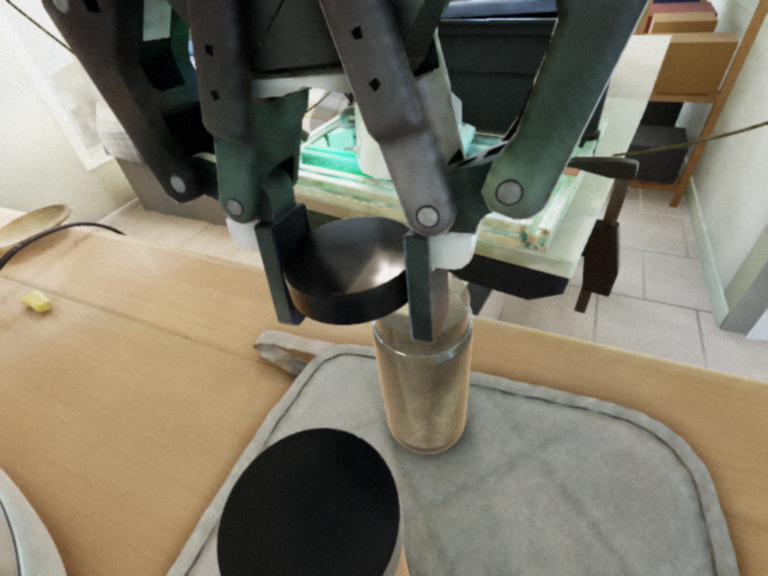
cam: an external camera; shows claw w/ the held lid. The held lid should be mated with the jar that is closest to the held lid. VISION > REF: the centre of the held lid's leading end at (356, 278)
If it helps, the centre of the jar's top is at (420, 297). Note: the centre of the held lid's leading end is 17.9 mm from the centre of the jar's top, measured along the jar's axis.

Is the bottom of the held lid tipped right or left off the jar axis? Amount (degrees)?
2 degrees right
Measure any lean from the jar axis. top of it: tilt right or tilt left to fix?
right
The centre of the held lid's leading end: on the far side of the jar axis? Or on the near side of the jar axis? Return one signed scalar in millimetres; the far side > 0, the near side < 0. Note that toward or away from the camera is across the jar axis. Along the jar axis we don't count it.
-5.9
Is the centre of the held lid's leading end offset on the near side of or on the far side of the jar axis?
Near side
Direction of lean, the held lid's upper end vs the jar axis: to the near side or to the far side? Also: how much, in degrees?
3 degrees to the far side
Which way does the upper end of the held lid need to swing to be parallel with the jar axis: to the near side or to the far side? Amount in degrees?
3 degrees to the near side
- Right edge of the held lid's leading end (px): (423, 268)
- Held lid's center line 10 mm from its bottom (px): (351, 253)
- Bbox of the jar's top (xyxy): [372, 266, 470, 334]
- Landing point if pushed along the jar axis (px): (364, 315)
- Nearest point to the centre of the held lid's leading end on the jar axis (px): (418, 259)
